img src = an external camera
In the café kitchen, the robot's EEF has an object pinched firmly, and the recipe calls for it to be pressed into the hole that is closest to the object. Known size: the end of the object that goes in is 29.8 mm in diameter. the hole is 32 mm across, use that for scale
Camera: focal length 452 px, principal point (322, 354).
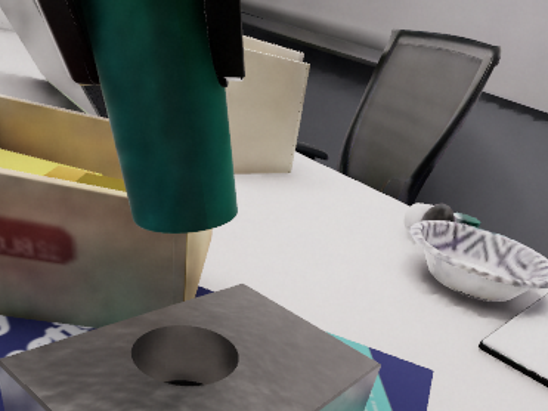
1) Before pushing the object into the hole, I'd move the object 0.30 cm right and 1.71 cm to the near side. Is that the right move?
No. Tilt the object's rear end 13 degrees right, pivoting on its lower end. Then make that move, and slide it straight in.

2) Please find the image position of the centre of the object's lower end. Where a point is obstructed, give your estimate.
(187, 215)

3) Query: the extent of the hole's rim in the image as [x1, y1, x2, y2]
[131, 325, 238, 386]

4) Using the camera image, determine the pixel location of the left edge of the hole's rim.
(131, 349)

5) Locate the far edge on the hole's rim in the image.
(188, 325)

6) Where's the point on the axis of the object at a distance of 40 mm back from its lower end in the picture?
(158, 52)

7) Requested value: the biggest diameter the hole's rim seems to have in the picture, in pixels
108 px

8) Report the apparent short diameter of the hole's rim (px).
60 px

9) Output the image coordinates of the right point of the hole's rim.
(238, 356)

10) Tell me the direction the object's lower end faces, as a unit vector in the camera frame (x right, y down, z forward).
[0.00, 0.81, 0.59]

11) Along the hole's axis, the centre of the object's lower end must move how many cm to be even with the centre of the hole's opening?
3.73 cm

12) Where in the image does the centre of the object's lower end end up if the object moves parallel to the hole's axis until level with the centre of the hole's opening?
(179, 323)

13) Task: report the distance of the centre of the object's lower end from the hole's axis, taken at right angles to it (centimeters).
1.74 cm
